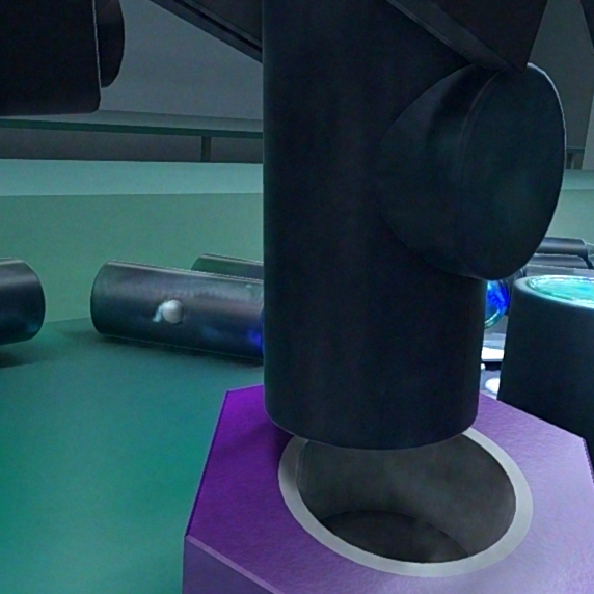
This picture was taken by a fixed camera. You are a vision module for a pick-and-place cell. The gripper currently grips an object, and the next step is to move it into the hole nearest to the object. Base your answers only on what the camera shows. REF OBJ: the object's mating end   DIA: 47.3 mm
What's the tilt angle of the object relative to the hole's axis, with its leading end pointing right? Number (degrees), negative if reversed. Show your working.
Leading end at (370, 410)
50 mm back along its center line: (378, 184)
If it were straight, that would be at (405, 203)
The difference has a component of 32.5 px left
At about 5.02 px/mm, that's 32.5 / 5.02 = 6.5 mm
Its rear end leans asin(6.5 / 50) = 7° that way, so its leading end points right
=> 7

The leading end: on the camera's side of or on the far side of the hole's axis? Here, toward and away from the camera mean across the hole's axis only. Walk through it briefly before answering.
Leading end at (370, 410), hole at (405, 481)
Gap along the axis ≈ 10.2 mm
Pushed straight in, it lands at (363, 445)
Its miss has a component of 26.6 px away from the camera
Scale that way ≈ 2.81 px/mm
Offset = 26.6 / 2.81 = 9.5 mm
=> far side

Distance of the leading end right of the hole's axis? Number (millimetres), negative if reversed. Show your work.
Leading end at (370, 410), hole at (405, 481)
Gap along the axis ≈ 10.2 mm
Pushed straight in, it lands at (363, 445)
Its miss has a component of 47.7 px left
Scale that way ≈ 4.47 px/mm
Offset = 47.7 / 4.47 = 10.7 mm
=> -10.7

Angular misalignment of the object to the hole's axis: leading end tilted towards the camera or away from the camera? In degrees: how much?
13 degrees towards

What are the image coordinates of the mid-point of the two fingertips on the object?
(407, 4)

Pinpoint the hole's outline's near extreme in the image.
(393, 560)

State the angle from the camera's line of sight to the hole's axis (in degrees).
50

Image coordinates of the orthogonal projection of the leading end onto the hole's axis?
(413, 445)
